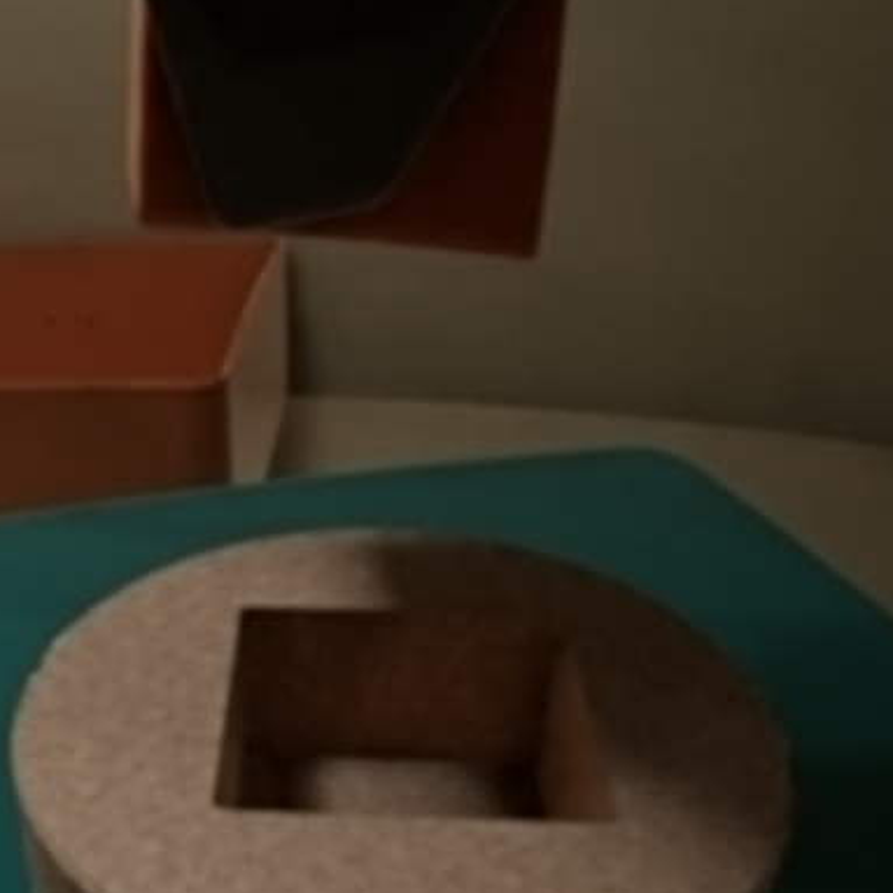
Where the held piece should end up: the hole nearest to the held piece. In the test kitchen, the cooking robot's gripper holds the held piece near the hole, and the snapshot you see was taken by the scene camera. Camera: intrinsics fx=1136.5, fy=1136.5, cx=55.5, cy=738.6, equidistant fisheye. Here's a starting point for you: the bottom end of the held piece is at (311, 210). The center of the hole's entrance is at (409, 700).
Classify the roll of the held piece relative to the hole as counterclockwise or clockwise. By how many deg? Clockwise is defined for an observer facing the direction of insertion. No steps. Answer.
Counterclockwise, 9°
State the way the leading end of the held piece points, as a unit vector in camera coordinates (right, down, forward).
[-0.01, 0.81, 0.59]
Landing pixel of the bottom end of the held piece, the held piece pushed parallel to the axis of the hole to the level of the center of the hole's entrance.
(316, 590)
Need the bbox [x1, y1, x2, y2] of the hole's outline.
[210, 605, 621, 824]
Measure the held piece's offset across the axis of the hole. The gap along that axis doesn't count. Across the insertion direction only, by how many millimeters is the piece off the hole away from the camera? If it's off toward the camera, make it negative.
+18 mm
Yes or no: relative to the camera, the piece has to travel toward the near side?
Yes
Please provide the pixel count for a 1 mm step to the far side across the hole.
6.8
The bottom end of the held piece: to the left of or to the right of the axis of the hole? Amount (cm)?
Left, 0.9 cm
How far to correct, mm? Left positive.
-9 mm
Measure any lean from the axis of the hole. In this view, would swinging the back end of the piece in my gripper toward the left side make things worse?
No
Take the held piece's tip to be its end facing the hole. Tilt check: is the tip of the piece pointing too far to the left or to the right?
left
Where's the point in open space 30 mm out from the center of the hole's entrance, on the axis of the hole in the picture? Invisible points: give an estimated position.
(428, 346)
